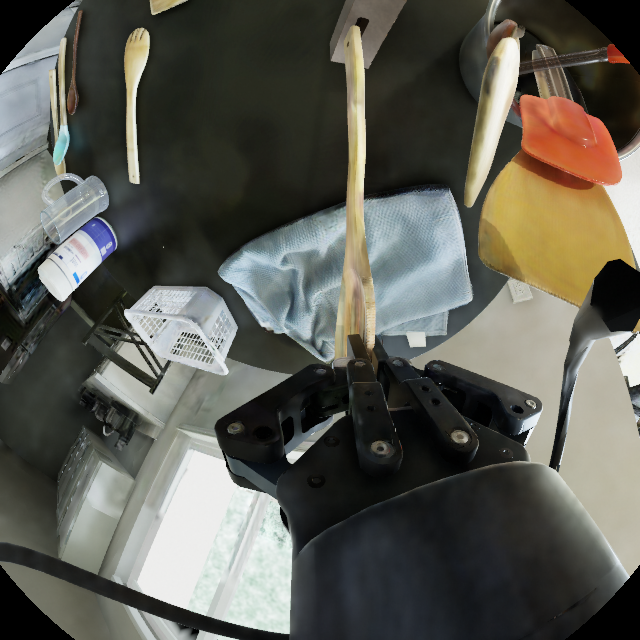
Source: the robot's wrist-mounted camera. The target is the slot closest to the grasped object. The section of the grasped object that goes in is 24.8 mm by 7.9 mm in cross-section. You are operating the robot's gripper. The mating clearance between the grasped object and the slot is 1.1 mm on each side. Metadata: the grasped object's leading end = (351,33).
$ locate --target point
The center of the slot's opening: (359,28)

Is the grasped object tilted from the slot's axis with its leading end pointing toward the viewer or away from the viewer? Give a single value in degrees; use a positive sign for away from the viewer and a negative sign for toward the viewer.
-9

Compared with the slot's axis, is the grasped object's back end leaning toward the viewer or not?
no
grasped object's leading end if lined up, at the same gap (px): (361,36)
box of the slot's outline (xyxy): [349, 16, 370, 40]

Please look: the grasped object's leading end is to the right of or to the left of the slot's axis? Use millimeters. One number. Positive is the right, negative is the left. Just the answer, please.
-7.4

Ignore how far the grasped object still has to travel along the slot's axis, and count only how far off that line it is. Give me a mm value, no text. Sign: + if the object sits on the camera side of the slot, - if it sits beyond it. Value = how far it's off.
4.6

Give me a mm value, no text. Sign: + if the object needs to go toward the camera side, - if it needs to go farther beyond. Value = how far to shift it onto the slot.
-4.6
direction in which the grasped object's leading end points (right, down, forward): [0.02, -0.99, -0.16]
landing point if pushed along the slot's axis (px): (350,25)
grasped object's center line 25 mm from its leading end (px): (352,50)
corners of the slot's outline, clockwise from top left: (358,16), (370,19), (360,40), (349,37)
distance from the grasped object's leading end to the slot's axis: 8.8 mm
